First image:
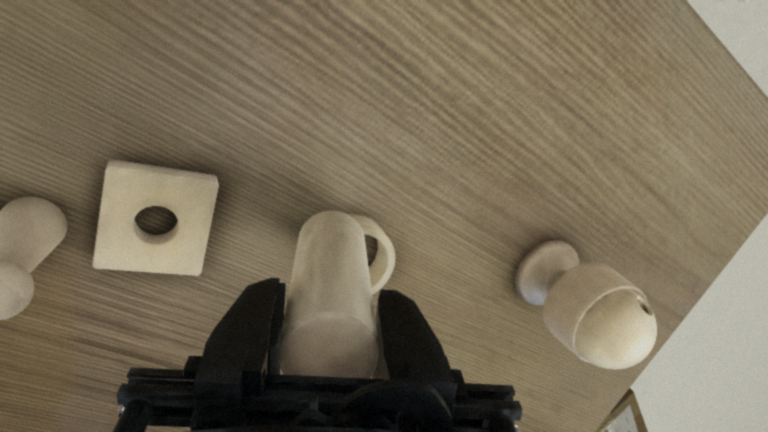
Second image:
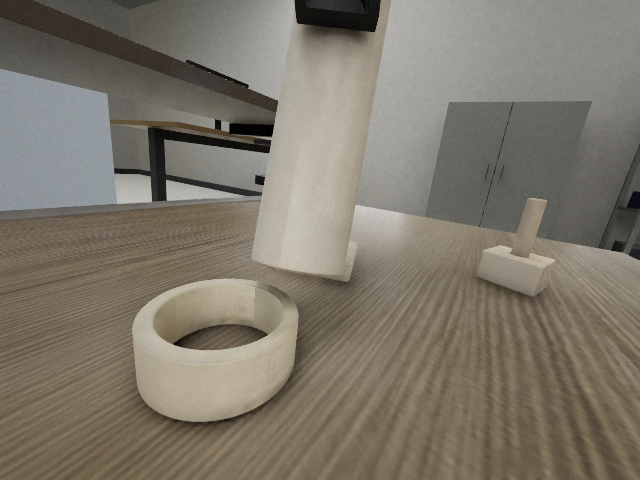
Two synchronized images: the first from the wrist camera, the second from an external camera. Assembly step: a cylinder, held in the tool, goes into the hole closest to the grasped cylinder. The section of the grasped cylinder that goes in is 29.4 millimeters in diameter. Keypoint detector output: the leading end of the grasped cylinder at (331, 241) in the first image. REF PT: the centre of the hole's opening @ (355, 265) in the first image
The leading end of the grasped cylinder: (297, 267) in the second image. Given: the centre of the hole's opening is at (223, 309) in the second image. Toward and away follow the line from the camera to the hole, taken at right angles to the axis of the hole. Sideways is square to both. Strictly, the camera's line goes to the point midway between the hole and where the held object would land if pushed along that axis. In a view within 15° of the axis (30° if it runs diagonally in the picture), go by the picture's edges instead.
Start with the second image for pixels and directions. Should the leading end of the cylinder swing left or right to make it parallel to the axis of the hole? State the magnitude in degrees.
Right, 6°
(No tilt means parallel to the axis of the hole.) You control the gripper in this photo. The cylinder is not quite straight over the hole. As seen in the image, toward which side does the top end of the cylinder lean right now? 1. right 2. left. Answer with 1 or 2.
1
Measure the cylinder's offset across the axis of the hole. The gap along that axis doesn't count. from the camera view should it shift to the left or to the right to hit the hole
to the left
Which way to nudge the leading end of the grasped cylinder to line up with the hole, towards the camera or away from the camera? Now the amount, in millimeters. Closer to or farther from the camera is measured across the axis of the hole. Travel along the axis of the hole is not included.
Towards, 11.5 mm
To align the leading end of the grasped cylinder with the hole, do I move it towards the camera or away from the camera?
Towards
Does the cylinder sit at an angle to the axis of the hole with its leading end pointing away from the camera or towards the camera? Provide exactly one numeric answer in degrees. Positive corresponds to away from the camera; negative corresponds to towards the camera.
-14
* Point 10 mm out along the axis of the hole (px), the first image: (362, 275)
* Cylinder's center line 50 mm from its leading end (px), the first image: (330, 293)
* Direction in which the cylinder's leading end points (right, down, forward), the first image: [-0.08, -0.33, 0.94]
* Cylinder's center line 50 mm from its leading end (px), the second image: (324, 112)
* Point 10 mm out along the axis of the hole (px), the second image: (224, 275)
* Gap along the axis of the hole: 8.5 mm
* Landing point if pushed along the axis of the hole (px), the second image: (295, 291)
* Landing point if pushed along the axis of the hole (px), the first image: (327, 233)
